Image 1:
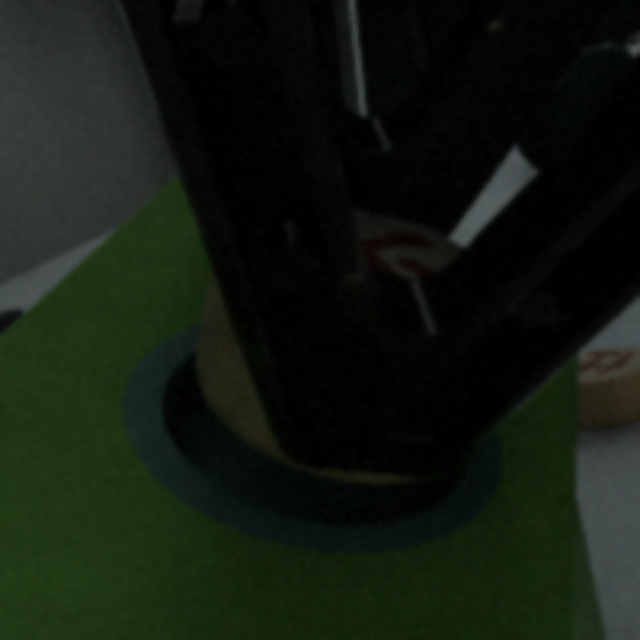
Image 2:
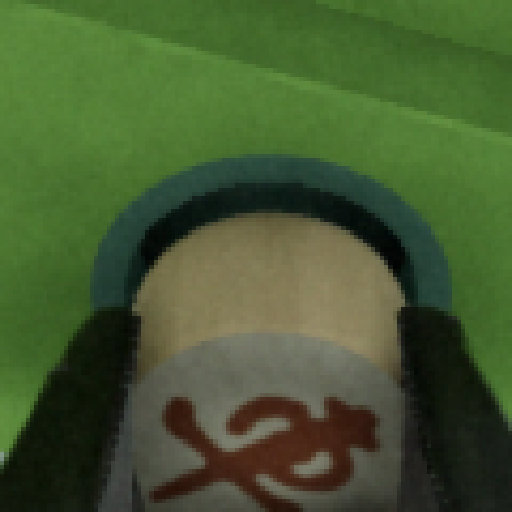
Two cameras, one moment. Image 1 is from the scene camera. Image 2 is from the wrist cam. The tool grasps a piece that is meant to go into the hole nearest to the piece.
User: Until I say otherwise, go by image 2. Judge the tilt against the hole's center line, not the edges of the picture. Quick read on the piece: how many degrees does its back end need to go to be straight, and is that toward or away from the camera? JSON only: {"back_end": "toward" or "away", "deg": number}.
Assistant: {"back_end": "away", "deg": 2.5}

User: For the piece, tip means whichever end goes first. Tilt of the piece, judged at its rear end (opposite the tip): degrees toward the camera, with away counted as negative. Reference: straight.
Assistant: 2.5°

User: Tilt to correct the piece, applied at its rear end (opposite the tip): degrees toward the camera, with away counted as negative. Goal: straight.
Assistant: -2.5°

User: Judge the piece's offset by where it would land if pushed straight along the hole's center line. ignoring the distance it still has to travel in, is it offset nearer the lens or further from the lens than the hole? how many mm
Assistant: nearer the lens, 1.0 mm

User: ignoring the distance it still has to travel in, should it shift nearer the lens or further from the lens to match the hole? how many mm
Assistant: further from the lens, 1.0 mm
